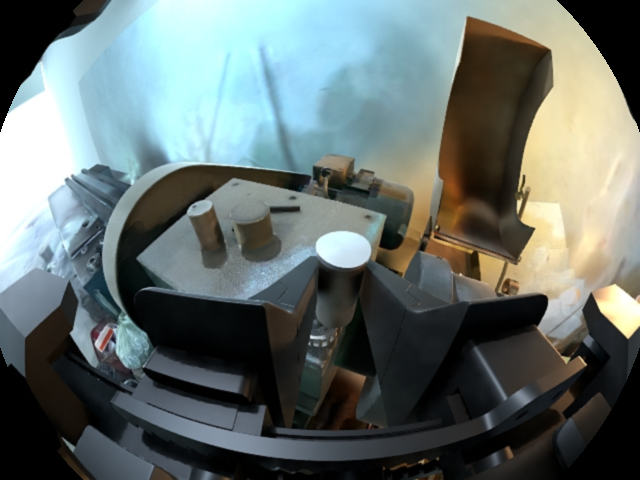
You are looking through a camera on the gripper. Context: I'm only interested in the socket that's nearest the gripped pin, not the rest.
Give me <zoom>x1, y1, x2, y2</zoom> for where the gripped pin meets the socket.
<zoom>260, 220, 400, 360</zoom>
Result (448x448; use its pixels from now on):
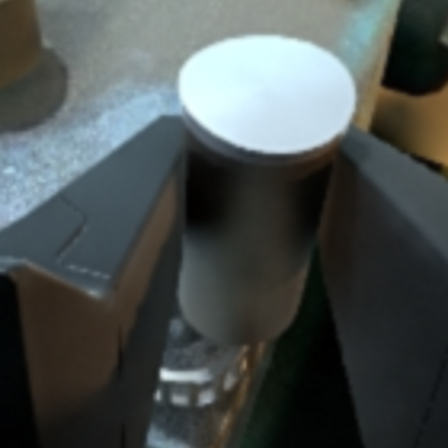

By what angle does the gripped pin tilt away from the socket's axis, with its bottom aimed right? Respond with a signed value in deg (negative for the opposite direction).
-1

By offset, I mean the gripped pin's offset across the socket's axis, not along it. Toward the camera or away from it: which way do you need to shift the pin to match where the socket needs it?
Away

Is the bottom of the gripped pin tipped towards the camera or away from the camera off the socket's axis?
Towards
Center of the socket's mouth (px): (182, 320)
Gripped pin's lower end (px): (238, 296)
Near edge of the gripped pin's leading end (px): (237, 348)
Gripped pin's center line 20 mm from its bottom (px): (249, 221)
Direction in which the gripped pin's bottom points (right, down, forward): [-0.03, 0.78, 0.63]
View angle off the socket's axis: 27°
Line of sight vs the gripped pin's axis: 34°
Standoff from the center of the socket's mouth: 12.2 mm
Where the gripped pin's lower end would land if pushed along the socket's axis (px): (234, 329)
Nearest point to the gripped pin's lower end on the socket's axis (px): (182, 287)
